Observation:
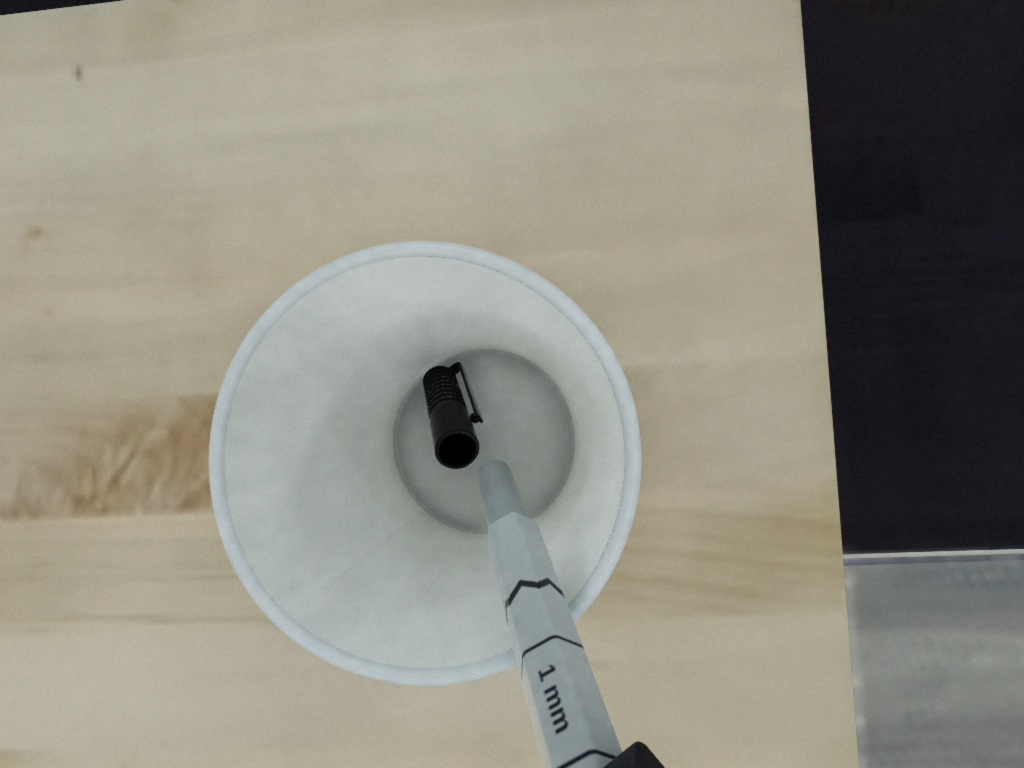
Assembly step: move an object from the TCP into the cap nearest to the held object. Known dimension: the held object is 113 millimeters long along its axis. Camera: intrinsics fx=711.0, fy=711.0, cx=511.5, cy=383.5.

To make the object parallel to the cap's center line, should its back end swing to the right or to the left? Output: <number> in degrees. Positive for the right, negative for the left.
1
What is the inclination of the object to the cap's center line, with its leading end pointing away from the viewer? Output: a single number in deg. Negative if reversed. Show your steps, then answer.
If it were straight, the object would be seen about 34° from end-on
It's seen about 29° from end-on
Its back end leans 34 - 29 = 5° toward the viewer, so its leading end points away from the viewer
=> 5
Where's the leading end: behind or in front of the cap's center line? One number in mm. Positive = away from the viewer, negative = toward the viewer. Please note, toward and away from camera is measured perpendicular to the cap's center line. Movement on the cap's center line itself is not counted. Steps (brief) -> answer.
Leading end at (494, 475), cap at (457, 450)
Gap along the axis ≈ 20.8 mm
Pushed straight in, it lands at (480, 435)
Its miss has a component of 7.5 px toward the viewer
Scale that way ≈ 3.17 px/mm
Offset = 7.5 / 3.17 = 2.4 mm
=> -2.4
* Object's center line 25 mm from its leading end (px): (511, 531)
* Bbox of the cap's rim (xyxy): [438, 433, 476, 466]
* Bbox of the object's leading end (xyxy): [476, 459, 511, 491]
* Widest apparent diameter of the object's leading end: 36 px
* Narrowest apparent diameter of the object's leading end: 32 px
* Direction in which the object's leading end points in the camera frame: [-0.17, -0.35, 0.92]
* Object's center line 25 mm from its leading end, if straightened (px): (514, 537)
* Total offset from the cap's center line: 7.5 mm
